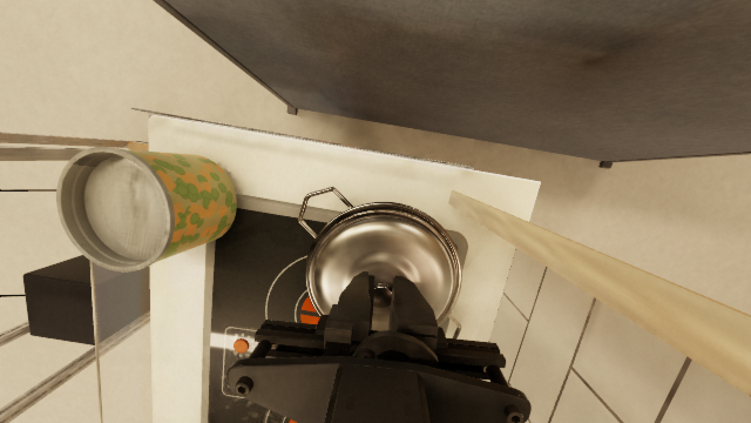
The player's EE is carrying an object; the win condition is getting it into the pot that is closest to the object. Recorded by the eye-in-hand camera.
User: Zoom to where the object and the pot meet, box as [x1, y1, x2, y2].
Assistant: [290, 100, 580, 390]
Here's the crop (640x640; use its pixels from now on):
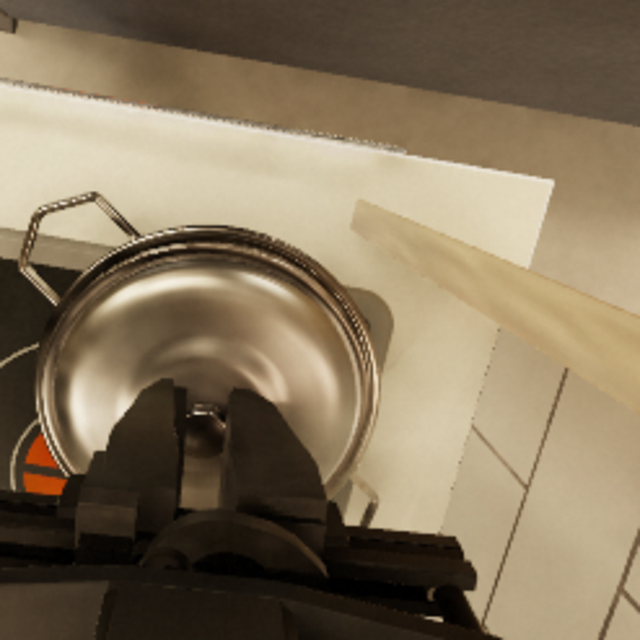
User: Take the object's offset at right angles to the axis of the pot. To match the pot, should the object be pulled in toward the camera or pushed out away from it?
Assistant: Pushed out
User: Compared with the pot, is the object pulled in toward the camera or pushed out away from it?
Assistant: Pulled in
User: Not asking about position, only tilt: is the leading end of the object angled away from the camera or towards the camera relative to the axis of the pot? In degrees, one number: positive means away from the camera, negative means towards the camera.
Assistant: -3
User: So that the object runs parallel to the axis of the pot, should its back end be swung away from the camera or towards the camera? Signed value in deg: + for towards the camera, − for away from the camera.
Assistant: +3
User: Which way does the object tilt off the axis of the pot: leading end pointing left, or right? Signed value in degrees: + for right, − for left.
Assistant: +1
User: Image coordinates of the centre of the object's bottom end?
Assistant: (203, 399)
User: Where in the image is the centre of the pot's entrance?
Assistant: (206, 396)
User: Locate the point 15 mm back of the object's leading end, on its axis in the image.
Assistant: (202, 429)
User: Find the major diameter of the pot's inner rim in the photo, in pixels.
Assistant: 324 px
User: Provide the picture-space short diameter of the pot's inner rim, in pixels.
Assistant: 297 px
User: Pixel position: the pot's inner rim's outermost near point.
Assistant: (204, 236)
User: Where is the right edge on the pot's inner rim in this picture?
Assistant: (369, 395)
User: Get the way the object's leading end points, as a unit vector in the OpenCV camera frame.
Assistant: [0.04, -0.26, 0.96]
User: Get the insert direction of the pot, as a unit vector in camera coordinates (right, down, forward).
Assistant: [0.02, -0.20, 0.98]
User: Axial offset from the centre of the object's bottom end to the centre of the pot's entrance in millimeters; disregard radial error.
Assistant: 5 mm
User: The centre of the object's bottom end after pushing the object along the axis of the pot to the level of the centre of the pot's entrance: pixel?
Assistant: (203, 391)
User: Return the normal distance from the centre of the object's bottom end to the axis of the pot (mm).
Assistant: 2 mm
